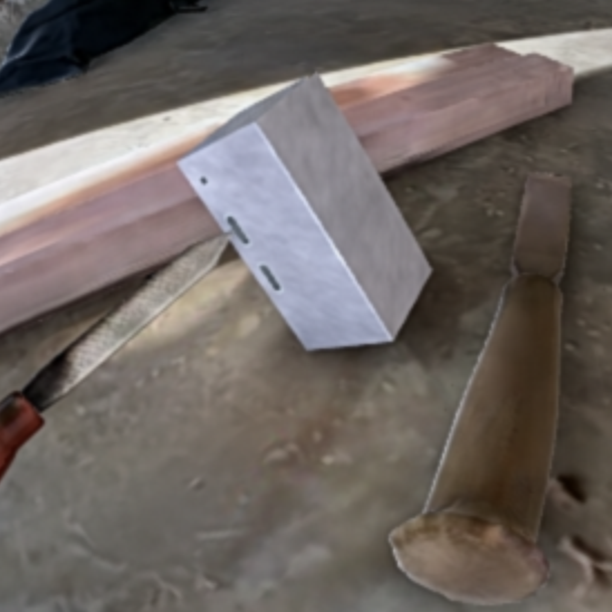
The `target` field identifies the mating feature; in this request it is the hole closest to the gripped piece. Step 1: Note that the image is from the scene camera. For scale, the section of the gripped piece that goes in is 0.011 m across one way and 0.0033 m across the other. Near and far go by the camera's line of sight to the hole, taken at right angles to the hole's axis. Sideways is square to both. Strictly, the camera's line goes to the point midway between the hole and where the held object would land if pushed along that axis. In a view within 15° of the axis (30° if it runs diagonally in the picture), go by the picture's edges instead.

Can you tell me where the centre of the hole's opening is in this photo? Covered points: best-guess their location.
(237, 230)
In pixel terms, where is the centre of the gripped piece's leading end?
(231, 232)
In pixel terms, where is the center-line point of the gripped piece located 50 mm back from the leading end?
(121, 325)
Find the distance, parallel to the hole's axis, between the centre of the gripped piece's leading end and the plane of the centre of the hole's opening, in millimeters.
1.7 mm
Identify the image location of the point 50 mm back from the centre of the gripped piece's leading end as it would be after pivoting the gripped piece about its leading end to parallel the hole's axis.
(140, 328)
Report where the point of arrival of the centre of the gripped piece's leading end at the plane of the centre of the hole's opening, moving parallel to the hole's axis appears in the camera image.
(234, 229)
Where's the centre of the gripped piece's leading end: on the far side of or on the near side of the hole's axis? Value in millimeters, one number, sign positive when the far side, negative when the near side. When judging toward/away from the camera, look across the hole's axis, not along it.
1.1
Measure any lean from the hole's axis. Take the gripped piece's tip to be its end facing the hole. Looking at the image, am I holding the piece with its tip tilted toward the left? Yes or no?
No
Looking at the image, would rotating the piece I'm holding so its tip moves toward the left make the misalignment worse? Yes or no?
No
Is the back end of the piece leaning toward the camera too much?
No
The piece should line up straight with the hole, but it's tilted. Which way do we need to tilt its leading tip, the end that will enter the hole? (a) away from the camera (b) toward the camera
a
